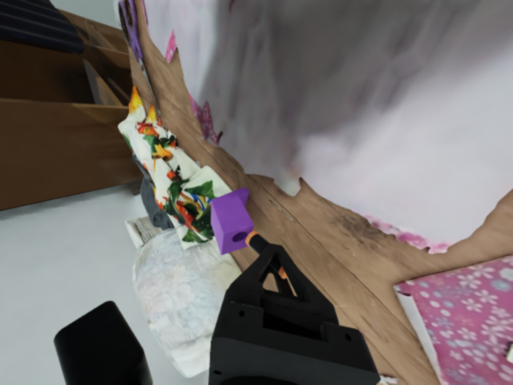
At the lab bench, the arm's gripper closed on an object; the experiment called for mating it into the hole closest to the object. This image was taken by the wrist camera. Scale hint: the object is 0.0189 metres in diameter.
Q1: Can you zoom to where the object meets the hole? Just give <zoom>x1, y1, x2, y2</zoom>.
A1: <zoom>200, 210, 300, 310</zoom>
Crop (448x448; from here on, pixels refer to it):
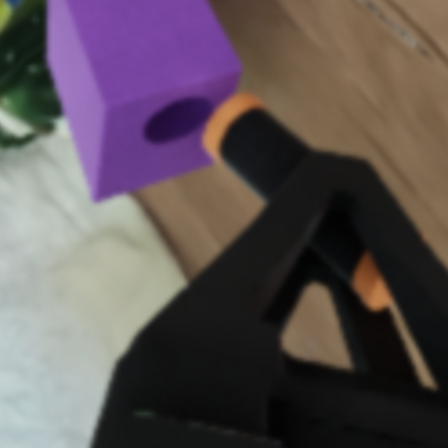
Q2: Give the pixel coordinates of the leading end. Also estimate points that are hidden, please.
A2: (229, 122)
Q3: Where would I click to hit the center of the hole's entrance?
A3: (178, 120)
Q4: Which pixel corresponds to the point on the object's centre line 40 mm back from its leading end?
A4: (341, 221)
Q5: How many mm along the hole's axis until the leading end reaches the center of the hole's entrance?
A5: 5.6 mm
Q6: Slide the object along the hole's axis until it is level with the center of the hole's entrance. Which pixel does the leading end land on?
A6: (221, 105)
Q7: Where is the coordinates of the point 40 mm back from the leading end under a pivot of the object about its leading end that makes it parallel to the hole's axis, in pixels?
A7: (300, 265)
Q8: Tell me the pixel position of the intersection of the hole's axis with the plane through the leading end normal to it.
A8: (186, 138)
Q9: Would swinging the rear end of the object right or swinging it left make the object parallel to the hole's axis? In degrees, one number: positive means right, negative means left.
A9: -18
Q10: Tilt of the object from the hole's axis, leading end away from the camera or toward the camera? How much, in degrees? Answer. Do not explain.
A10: Away, 8 degrees
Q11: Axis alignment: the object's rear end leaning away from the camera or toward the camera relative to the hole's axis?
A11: Toward
